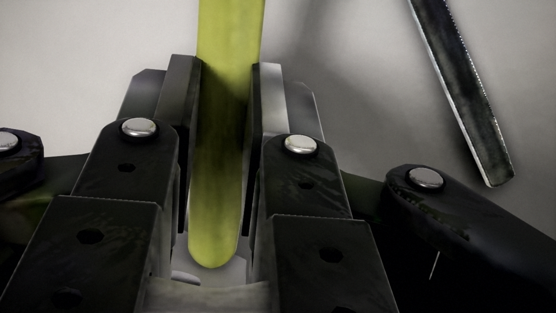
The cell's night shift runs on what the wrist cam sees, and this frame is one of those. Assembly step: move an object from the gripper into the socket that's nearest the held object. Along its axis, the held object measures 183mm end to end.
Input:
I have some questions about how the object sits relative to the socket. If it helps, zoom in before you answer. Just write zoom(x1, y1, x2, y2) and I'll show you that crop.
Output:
zoom(130, 103, 340, 313)
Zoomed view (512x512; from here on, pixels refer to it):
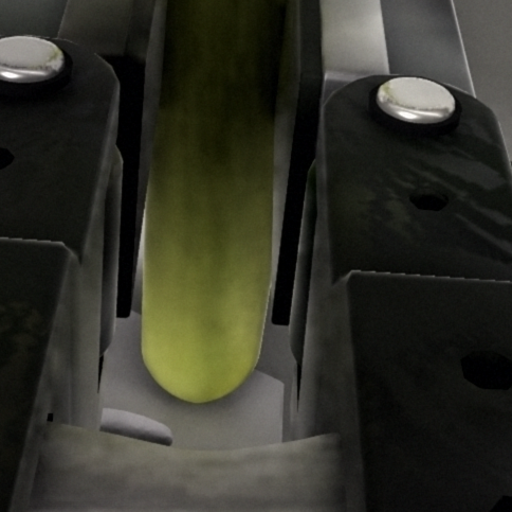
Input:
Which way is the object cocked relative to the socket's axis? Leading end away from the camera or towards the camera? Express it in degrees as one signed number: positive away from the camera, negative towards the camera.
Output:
1
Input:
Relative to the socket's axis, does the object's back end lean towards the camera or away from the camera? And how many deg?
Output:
1° towards
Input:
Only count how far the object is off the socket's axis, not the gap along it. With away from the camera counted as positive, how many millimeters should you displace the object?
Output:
-8 mm
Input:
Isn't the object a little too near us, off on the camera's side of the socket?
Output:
No
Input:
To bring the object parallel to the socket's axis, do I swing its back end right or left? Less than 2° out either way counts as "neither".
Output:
neither
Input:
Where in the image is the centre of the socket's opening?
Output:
[99, 434]
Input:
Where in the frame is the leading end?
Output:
[197, 382]
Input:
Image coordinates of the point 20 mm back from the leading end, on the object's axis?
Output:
[209, 236]
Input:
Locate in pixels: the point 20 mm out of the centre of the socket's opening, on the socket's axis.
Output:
[106, 282]
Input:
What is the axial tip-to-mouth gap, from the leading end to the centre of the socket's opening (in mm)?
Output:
1
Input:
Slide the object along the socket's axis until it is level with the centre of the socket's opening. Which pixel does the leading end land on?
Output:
[197, 389]
